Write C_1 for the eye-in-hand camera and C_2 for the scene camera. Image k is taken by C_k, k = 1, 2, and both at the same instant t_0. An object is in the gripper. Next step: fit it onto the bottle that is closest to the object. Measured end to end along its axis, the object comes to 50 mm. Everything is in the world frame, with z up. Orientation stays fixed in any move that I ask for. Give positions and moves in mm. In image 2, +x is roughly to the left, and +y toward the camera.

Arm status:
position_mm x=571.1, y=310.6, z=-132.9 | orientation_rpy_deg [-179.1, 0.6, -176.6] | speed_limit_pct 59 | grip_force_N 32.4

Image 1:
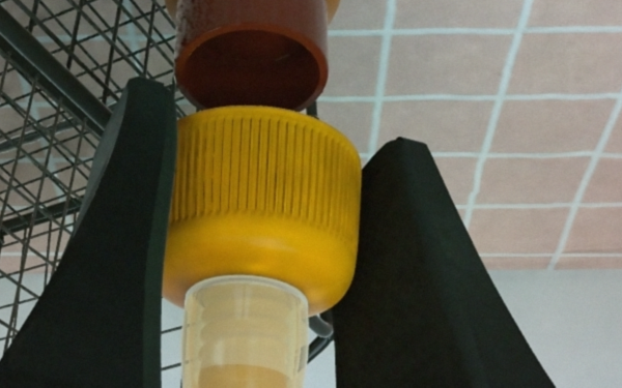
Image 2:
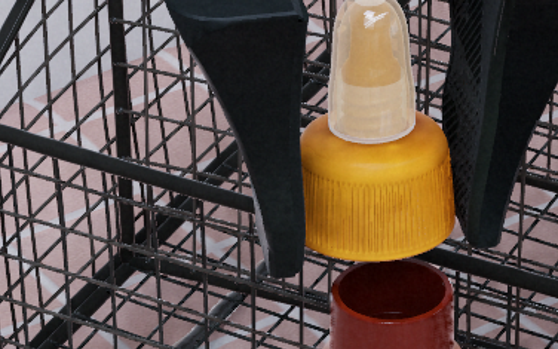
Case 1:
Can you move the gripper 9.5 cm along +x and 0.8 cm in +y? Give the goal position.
x=666.1, y=318.6, z=-132.9
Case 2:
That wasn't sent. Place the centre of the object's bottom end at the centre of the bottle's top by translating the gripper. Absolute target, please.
x=568.3, y=315.8, z=-145.2
